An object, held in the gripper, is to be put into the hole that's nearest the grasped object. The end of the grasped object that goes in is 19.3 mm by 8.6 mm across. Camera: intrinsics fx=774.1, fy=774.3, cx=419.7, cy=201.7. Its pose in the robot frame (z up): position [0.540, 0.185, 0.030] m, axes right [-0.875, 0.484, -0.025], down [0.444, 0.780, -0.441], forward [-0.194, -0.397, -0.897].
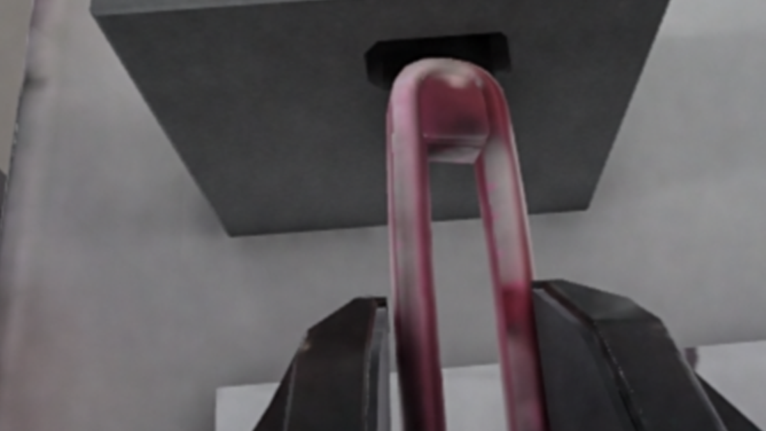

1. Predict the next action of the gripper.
Twist the object 13° counterclockwise, as seen from its back end. Then guide it straight in.
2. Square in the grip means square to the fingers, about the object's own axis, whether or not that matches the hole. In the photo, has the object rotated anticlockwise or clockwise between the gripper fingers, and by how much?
It has rotated 14° clockwise between the fingers.
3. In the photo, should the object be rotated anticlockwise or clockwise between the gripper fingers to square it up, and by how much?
It should be rotated 14° anticlockwise between the fingers.
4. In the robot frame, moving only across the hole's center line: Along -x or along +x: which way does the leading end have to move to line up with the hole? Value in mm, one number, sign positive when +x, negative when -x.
+0.6
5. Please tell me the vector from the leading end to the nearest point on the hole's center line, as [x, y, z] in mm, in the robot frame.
[0.6, -0.3, -0.2]
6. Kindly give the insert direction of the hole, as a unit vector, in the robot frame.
[-0.42, -0.91, 0.00]
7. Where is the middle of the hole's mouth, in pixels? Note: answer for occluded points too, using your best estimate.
(439, 62)
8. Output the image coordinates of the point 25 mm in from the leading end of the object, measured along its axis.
(456, 204)
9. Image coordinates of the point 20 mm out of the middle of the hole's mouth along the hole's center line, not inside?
(450, 169)
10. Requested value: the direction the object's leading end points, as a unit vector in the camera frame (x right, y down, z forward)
[-0.06, -0.89, 0.46]
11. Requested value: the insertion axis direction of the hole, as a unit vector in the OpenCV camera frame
[-0.07, -0.89, 0.44]
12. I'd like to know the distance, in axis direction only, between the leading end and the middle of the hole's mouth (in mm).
1.2
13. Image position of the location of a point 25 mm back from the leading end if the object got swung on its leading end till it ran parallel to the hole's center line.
(458, 205)
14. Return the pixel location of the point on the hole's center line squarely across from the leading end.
(440, 68)
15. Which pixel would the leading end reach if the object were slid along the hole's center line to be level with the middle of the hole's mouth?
(443, 61)
